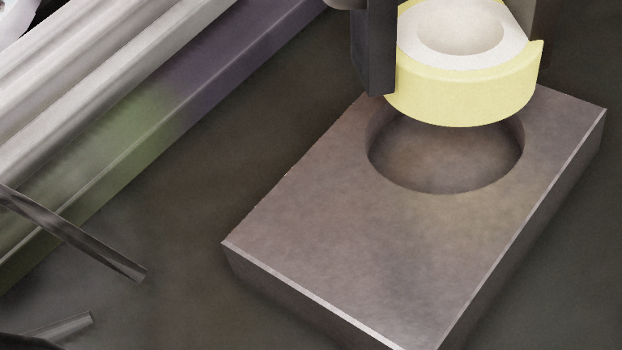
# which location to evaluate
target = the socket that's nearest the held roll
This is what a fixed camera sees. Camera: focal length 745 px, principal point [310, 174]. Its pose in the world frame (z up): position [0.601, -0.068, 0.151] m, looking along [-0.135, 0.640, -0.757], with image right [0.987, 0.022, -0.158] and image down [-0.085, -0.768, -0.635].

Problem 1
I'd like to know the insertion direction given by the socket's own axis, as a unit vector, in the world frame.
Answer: [0.00, 0.00, -1.00]
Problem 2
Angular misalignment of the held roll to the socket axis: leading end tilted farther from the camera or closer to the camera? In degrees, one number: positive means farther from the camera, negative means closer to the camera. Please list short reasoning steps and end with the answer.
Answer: If it were straight, the held roll would be seen about 47° from end-on
It's seen about 50° from end-on
Its top leans 50 - 47 = 3° farther from the camera, so its leading end points closer to the camera
Answer: -3
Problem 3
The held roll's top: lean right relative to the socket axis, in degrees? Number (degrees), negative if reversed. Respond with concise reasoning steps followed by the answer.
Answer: Leading end at [455, 79]
10 mm back along its center line: [457, 50]
If it were straight, that would be at [454, 52]
The difference has a component of 2.1 px right
At about 3.79 px/mm, that's 2.1 / 3.79 = 0.6 mm
Its top leans asin(0.6 / 10) = 3° that way, so its leading end points left
Answer: 3
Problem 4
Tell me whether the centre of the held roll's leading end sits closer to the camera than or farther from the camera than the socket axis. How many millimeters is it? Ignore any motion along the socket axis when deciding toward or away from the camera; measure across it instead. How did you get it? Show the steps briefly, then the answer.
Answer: Leading end at [455, 79], socket at [442, 136]
Gap along the axis ≈ 12.8 mm
Pushed straight in, it lands at [455, 111]
Its miss has a component of 24.6 px farther from the camera
Scale that way ≈ 2.53 px/mm
Offset = 24.6 / 2.53 = 9.7 mm
Answer: 9.7 mm farther
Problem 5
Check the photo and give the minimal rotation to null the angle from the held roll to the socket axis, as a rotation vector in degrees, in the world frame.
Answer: [3, -3, 0]
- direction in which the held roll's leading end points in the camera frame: [0.10, 0.68, 0.73]
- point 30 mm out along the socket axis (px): [439, 57]
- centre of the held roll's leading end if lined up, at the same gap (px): [441, 104]
